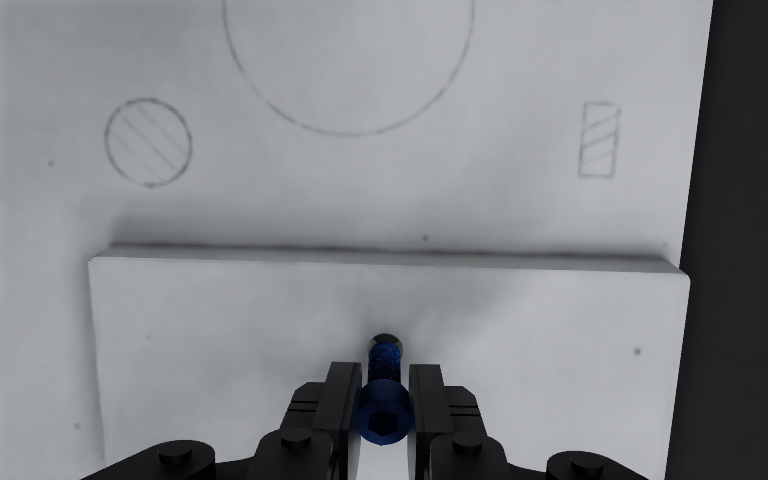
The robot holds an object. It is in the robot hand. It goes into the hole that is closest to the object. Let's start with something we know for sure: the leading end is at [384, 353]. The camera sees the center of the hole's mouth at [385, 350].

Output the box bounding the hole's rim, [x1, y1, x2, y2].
[367, 333, 402, 366]

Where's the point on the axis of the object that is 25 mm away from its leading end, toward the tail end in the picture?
[383, 414]

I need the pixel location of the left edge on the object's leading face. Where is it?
[368, 352]

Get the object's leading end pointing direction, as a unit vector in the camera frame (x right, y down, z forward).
[0.01, -0.39, 0.92]

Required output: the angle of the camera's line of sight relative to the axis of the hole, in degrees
22.9 degrees

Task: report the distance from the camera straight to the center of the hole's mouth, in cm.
18.0 cm

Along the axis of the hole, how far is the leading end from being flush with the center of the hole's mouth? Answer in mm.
1.9 mm

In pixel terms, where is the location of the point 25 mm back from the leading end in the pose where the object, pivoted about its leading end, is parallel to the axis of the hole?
[381, 398]

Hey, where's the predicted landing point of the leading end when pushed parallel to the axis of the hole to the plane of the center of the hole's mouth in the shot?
[384, 350]

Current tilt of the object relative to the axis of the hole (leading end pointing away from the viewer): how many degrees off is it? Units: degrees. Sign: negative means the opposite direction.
-9.1

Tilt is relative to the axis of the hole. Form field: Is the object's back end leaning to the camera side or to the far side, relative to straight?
The back end leans 9.1° to the far side.

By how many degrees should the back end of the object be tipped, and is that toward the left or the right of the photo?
1.9°, toward the left.

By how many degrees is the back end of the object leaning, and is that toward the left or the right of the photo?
1.9°, toward the right.
